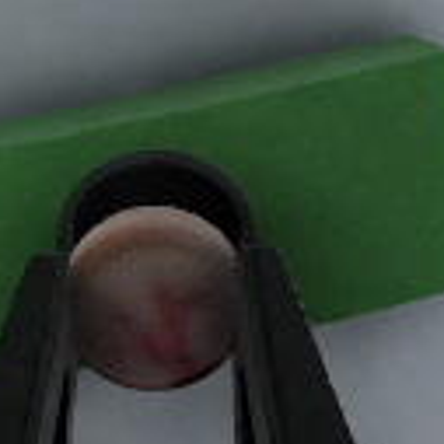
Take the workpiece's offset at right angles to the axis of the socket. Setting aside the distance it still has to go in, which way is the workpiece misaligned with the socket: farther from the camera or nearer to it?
Farther
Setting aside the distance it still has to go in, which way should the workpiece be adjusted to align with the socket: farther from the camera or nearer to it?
Nearer
